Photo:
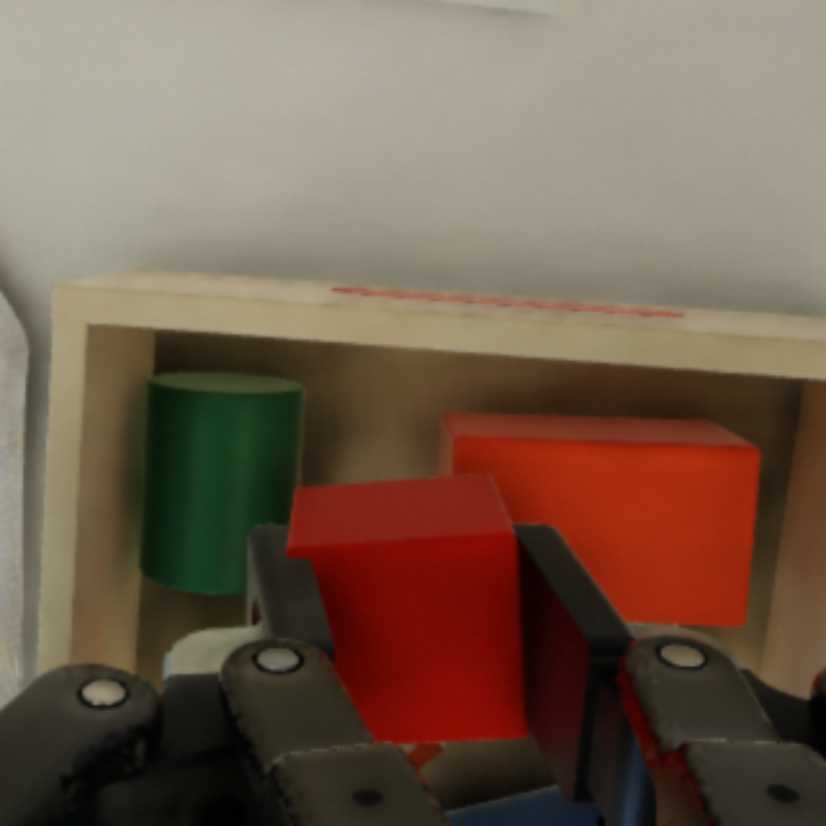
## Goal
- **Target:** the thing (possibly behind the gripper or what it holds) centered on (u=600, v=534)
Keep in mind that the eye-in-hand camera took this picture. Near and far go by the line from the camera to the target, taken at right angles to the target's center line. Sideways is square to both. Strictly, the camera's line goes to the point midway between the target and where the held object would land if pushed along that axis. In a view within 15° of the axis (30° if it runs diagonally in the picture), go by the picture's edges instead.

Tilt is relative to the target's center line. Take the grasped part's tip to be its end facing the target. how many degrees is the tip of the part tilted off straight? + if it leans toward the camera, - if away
+4°

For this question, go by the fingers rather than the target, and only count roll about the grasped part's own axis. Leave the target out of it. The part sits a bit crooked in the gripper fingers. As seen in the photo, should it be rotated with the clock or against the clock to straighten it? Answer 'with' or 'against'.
with

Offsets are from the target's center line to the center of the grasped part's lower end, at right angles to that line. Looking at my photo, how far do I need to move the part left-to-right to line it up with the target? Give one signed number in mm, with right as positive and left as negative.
+30.4 mm

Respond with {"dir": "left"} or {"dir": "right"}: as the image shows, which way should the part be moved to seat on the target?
{"dir": "right"}

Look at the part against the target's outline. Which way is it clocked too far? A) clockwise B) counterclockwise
B

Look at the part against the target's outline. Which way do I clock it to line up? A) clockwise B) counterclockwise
A

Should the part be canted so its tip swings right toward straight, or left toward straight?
Left
